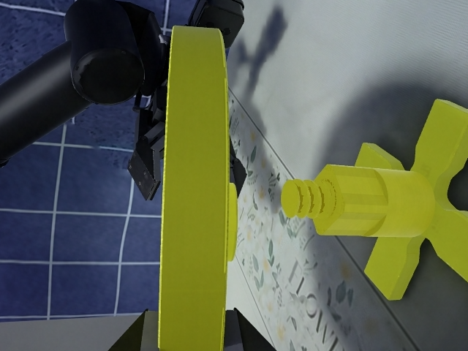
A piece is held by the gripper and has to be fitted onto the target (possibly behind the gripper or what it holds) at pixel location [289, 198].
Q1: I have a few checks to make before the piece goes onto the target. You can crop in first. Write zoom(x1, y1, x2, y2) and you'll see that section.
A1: zoom(140, 140, 320, 320)
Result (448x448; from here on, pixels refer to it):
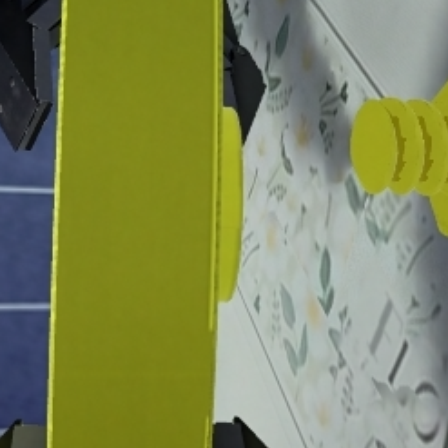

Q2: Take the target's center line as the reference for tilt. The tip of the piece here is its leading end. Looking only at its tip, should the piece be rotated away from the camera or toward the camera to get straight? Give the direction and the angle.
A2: Away from the camera, 15°

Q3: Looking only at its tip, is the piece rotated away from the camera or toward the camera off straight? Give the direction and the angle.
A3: Toward the camera, 15°

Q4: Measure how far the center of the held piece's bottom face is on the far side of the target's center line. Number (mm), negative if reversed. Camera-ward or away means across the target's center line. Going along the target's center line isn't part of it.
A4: 2.1

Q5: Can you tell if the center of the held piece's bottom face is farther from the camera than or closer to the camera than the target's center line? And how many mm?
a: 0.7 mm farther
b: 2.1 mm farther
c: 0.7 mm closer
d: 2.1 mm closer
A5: b

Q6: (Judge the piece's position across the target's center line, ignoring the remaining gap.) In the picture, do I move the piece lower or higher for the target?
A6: Move it higher in the picture.

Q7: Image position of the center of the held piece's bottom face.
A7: [231, 204]

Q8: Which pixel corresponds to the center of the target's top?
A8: [370, 145]

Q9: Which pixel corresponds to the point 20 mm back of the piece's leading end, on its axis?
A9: [137, 202]

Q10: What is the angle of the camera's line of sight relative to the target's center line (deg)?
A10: 61

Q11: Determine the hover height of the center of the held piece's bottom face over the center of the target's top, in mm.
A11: 32.2

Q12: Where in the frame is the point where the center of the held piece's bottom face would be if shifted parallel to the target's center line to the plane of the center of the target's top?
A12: [364, 207]
